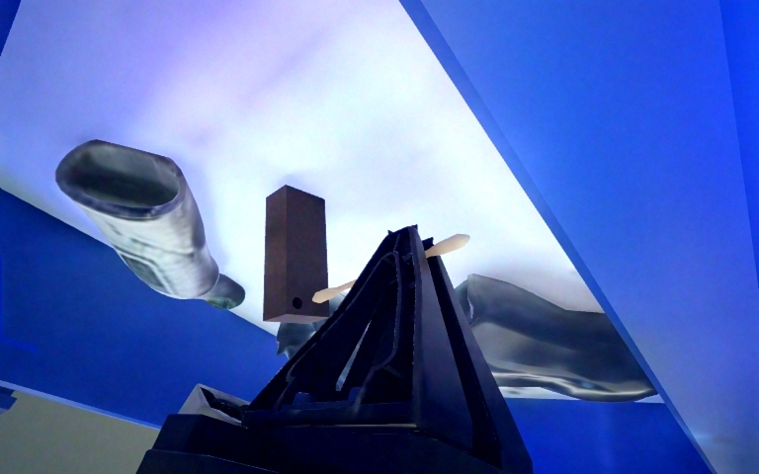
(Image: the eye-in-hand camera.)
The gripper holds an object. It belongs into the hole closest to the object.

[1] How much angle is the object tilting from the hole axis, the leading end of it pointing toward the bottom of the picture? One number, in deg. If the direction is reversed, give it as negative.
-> 3
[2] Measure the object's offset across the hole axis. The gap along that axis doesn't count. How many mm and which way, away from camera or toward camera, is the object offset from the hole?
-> 2.1 mm toward the camera.
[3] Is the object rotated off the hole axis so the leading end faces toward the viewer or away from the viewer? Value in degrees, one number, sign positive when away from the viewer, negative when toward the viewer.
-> -2
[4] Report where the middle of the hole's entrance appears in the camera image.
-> x=297, y=303
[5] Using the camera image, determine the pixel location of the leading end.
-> x=313, y=299
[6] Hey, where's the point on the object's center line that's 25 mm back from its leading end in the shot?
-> x=353, y=283
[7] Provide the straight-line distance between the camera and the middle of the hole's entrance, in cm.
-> 18.0 cm
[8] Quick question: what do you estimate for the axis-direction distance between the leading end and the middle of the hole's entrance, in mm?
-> 14.1
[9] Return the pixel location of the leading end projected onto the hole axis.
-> x=316, y=296
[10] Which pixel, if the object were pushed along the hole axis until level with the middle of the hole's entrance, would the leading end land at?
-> x=294, y=305
